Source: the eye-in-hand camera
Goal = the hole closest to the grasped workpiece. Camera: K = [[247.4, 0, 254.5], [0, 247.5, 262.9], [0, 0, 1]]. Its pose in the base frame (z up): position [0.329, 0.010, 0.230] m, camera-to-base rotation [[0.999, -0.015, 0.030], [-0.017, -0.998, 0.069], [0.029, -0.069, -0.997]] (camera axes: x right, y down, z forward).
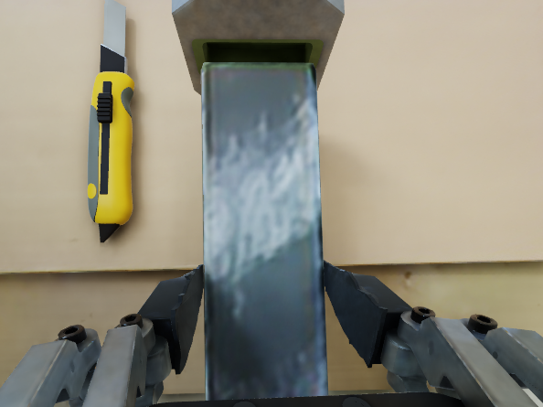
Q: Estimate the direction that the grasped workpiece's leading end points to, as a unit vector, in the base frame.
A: [-0.01, 1.00, 0.02]
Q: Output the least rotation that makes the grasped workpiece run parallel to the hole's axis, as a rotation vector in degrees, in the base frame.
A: [-1, 0, 0]
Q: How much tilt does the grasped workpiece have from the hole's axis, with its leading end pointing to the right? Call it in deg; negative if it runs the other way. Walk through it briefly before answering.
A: Leading end at (258, 73)
50 mm back along its center line: (260, 164)
If it were straight, that would be at (259, 164)
The difference has a component of 0.6 px to the right
At about 1.9 px/mm, that's 0.6 / 1.9 = 0.3 mm
Its back end leans asin(0.3 / 50) = 0° that way
Answer: 0
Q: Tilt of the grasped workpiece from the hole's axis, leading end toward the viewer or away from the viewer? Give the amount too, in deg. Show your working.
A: Leading end at (258, 73)
50 mm back along its center line: (260, 164)
If it were straight, that would be at (259, 164)
The difference has a component of 0.8 px away from the viewer
At about 0.89 px/mm, that's 0.8 / 0.89 = 0.9 mm
Its back end leans asin(0.9 / 50) = 1° that way, so its leading end points toward the viewer
Answer: 1° toward
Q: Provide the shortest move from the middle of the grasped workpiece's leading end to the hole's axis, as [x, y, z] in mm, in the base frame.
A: [0.1, 0.0, -6.7]
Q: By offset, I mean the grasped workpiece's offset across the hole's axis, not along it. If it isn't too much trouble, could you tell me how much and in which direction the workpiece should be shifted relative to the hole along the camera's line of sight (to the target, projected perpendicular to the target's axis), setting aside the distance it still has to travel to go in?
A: 6.7 mm away from the camera
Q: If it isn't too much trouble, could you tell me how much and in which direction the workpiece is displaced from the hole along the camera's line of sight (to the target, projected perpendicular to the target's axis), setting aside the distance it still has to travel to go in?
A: 6.7 mm toward the camera
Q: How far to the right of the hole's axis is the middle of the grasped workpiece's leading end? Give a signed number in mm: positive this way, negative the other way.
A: 0.3
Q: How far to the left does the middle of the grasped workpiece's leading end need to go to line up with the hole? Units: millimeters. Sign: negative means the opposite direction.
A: 0.3
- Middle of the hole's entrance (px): (257, 59)
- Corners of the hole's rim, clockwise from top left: (201, 42), (313, 42), (305, 74), (207, 74)
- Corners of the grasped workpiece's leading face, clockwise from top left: (202, 59), (314, 60), (306, 86), (207, 86)
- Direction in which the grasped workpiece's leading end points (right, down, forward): [-0.02, -1.00, 0.05]
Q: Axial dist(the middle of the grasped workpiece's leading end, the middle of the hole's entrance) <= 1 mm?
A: No
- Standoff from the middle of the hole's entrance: 14.5 mm
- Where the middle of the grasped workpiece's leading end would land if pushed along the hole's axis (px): (257, 48)
